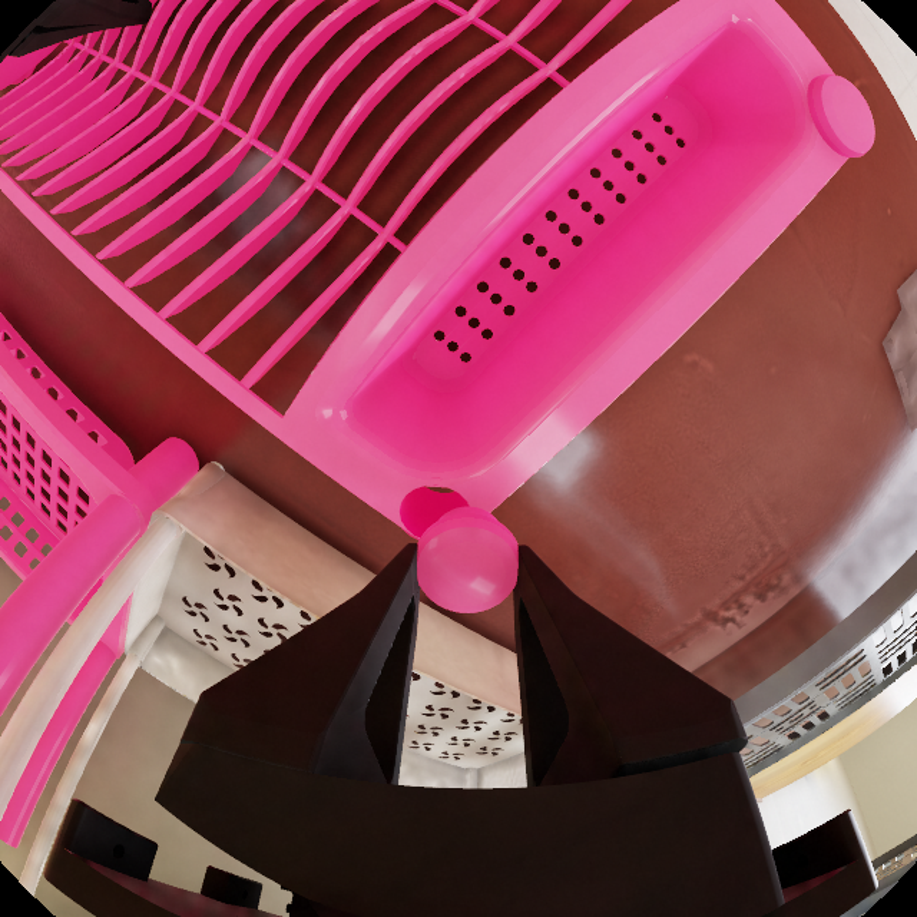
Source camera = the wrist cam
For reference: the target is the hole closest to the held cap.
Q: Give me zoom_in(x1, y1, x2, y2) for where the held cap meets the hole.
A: zoom_in(310, 440, 540, 670)
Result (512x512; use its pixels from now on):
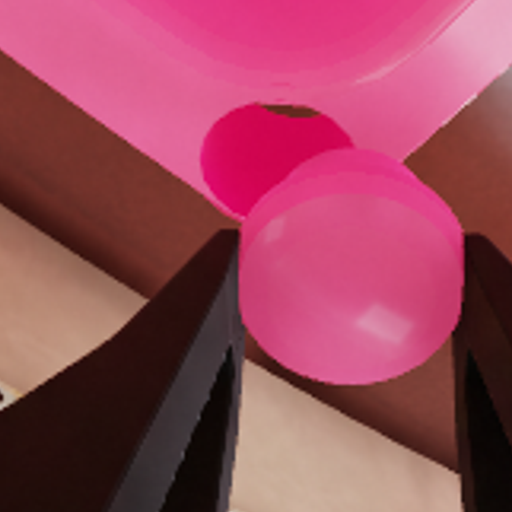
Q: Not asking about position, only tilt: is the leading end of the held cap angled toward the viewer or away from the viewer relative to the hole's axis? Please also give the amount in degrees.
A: Away, 13°
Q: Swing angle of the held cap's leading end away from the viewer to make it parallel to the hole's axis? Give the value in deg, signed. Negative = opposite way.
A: -13
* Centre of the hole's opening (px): (279, 166)
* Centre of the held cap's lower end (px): (351, 220)
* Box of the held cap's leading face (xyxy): [272, 147, 431, 288]
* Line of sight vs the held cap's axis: 27°
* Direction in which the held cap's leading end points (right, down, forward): [0.03, -0.27, 0.96]
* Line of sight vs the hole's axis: 37°
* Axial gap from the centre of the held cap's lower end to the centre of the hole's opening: 11.6 mm
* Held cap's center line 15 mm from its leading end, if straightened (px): (348, 295)
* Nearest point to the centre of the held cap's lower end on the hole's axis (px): (272, 215)
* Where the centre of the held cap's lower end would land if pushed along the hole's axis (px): (354, 171)
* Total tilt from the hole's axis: 13°
